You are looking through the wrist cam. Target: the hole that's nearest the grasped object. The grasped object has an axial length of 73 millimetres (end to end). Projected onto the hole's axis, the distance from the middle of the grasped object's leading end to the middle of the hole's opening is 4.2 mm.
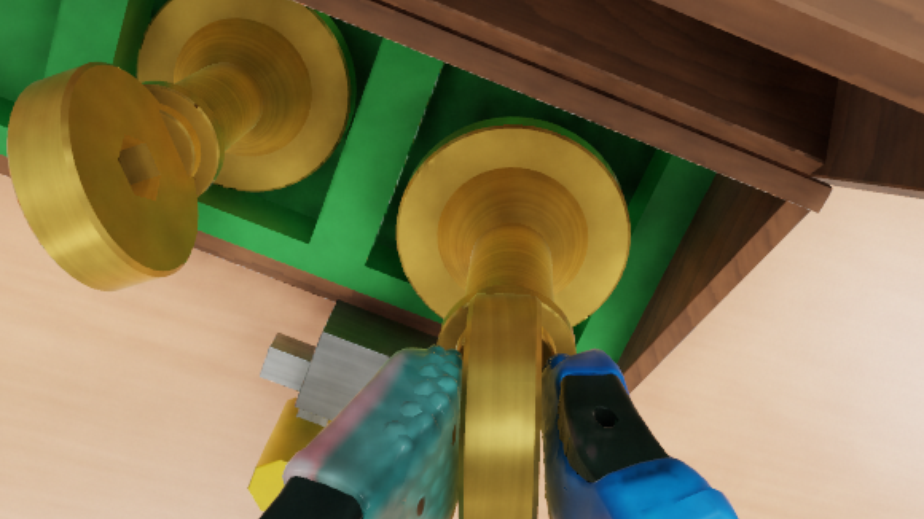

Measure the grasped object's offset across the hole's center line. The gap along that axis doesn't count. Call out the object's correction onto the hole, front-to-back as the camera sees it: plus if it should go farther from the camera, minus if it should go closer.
-2 mm
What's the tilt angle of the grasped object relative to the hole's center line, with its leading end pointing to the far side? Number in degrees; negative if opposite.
-0.9
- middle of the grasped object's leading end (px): (513, 226)
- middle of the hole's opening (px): (514, 208)
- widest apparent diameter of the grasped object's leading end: 226 px
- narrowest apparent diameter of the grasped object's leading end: 209 px
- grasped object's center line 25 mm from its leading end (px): (509, 287)
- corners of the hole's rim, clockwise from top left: (445, 51), (678, 145), (576, 348), (362, 266)
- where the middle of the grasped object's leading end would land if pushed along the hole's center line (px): (513, 217)
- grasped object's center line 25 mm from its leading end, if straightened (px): (509, 285)
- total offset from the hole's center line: 2 mm
